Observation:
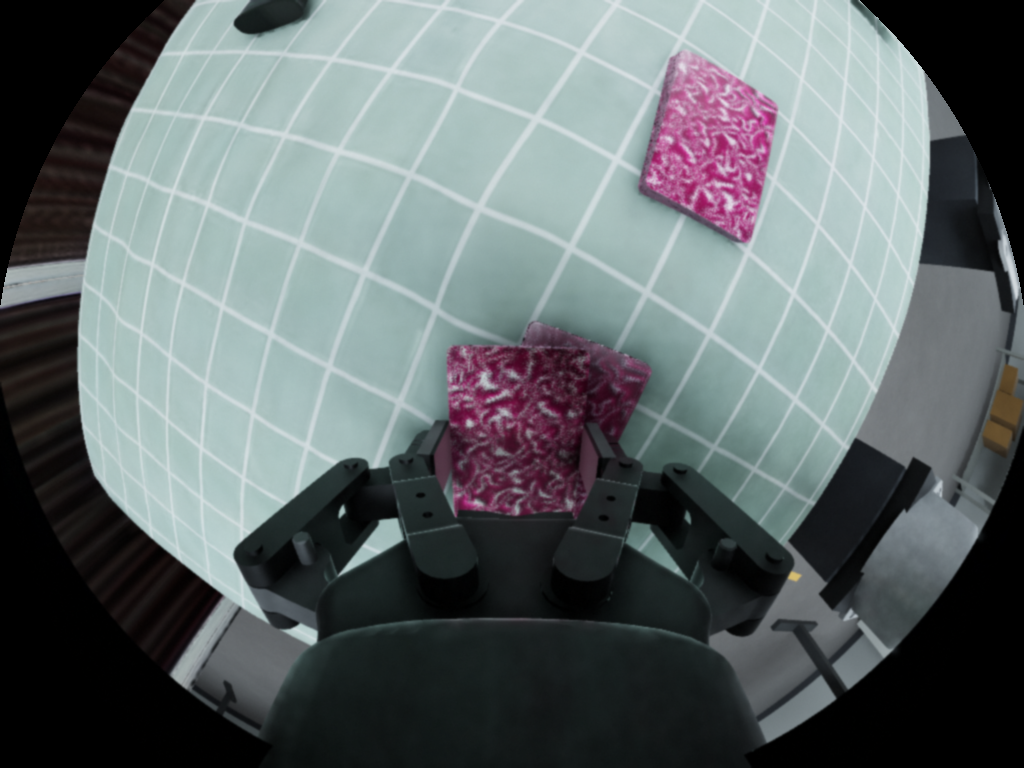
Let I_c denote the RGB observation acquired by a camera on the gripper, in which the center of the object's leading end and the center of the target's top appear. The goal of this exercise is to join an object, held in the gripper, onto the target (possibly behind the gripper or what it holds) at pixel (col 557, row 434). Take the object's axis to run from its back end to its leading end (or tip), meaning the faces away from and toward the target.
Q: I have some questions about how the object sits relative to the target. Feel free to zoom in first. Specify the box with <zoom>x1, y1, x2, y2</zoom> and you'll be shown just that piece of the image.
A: <zoom>340, 230, 720, 610</zoom>
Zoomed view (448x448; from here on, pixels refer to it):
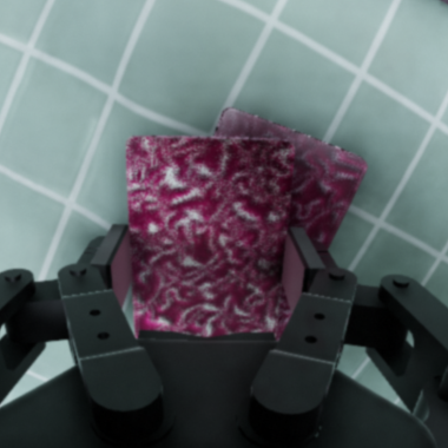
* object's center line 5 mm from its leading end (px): x=206, y=258
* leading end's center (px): x=207, y=252
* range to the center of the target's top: 16.3 cm
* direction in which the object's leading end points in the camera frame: [0.01, -0.27, 0.96]
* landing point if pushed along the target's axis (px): x=206, y=249

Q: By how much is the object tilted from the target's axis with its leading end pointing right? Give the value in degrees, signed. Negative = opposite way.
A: 1

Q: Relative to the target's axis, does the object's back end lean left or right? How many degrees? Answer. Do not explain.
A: left, 1 degree

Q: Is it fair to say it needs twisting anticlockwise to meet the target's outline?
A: No
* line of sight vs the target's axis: 25 degrees
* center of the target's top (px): x=256, y=241
